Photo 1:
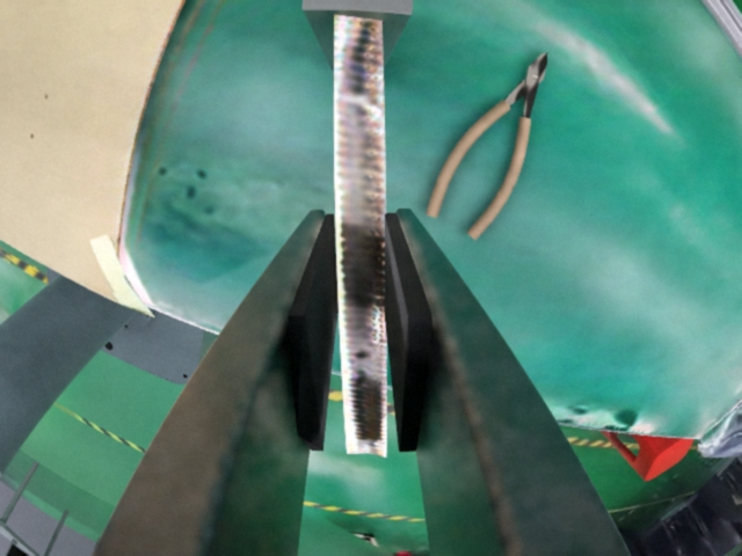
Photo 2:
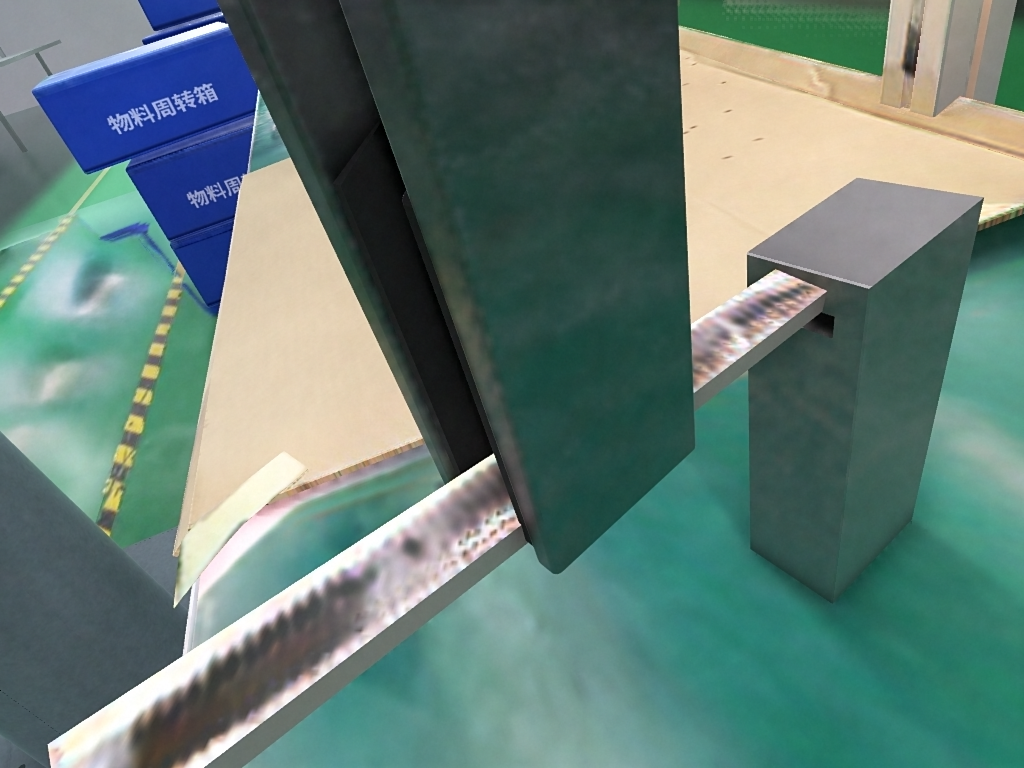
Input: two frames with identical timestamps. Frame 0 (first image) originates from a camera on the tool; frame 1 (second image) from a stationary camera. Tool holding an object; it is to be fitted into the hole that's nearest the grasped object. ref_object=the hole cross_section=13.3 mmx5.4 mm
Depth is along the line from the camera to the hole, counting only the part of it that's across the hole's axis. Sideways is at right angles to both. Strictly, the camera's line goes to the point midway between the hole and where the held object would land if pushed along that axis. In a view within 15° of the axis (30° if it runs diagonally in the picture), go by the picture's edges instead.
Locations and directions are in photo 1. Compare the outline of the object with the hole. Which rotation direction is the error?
Clockwise
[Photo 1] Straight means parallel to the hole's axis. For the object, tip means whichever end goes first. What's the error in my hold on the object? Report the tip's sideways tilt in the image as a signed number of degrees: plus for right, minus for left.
-3°
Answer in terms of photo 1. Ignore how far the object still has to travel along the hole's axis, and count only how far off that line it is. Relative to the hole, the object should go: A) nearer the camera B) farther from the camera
B
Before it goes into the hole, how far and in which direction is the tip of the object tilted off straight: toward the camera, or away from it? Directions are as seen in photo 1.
6° away from the camera
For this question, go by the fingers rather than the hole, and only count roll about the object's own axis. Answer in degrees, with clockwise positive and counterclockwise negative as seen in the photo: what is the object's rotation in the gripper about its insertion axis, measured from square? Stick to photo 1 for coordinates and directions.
+6°
